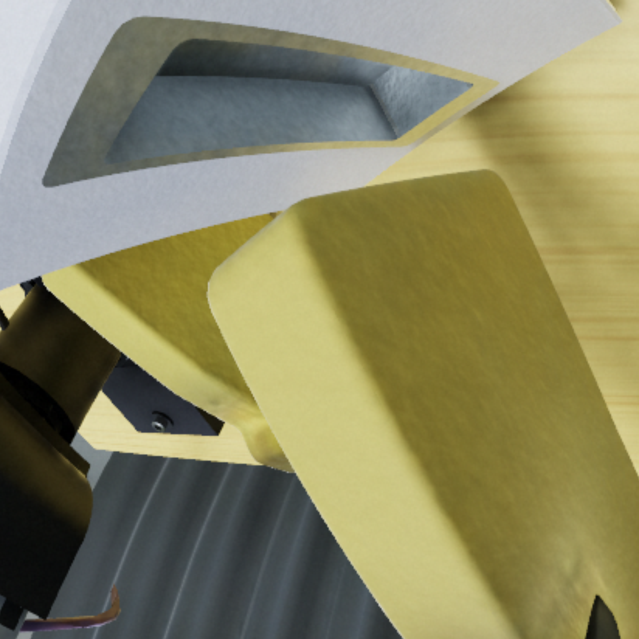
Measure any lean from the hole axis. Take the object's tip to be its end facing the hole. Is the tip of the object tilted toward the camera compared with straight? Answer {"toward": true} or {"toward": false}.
{"toward": true}
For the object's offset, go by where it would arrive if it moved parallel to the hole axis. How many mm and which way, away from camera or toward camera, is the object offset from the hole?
11.4 mm away from the camera.
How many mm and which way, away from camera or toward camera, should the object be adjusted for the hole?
11.4 mm toward the camera.
